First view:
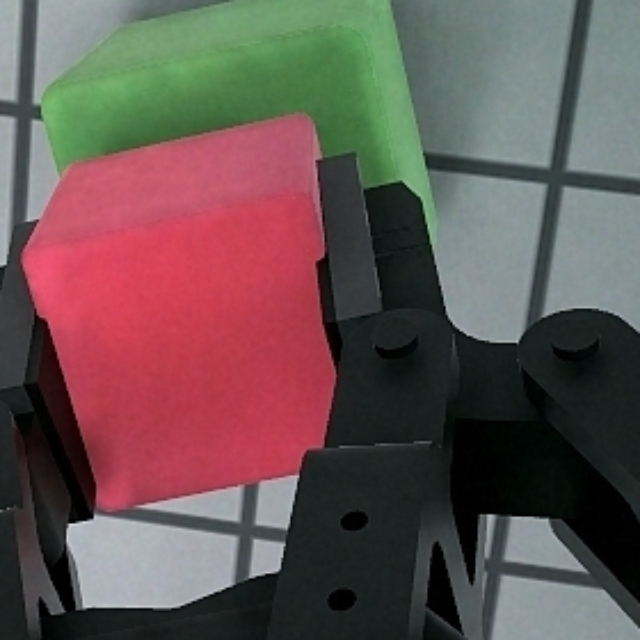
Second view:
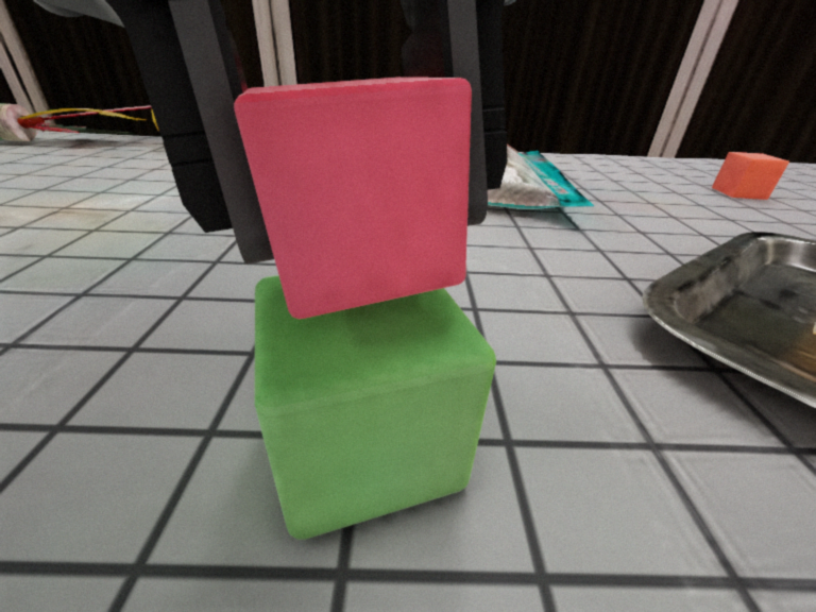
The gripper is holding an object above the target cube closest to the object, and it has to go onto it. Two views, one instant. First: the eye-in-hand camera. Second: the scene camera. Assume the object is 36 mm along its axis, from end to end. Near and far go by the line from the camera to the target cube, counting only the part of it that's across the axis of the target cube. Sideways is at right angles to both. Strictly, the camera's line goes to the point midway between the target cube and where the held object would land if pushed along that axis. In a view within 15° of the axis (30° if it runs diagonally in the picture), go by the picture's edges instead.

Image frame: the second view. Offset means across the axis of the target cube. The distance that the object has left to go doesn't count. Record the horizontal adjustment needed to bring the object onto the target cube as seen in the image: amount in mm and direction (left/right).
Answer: 1 mm left

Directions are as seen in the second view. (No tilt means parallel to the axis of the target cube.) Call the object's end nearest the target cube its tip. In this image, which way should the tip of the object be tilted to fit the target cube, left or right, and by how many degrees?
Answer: Left, 5.5 degrees

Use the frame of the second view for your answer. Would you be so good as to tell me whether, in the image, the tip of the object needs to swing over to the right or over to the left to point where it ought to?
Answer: It needs to swing 5.5° over to the left.

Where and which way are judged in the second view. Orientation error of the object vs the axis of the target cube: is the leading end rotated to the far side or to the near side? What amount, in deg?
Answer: 1.5 degrees to the near side

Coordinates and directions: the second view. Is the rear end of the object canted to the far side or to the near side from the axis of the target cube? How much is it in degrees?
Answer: 1.5 degrees to the far side

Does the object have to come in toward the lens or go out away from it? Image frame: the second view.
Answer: in

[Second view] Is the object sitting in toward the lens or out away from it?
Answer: out
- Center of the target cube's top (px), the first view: (232, 216)
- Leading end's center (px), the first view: (217, 254)
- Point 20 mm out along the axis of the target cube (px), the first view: (210, 260)
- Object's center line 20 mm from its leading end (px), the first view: (207, 308)
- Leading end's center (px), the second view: (364, 265)
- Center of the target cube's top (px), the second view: (362, 308)
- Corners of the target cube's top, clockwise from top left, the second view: (257, 274), (422, 256), (498, 352), (257, 400)
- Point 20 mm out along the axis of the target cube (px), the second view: (360, 229)
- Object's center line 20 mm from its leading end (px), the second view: (353, 177)
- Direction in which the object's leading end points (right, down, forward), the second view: [0.06, 0.84, 0.54]
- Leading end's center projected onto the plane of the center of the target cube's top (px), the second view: (365, 302)
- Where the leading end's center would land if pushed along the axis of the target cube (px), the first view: (228, 232)

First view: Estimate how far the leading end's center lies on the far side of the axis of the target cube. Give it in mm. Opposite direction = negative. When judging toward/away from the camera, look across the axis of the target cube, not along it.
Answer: 3

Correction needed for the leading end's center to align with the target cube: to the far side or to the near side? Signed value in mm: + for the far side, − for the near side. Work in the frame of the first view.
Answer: -3
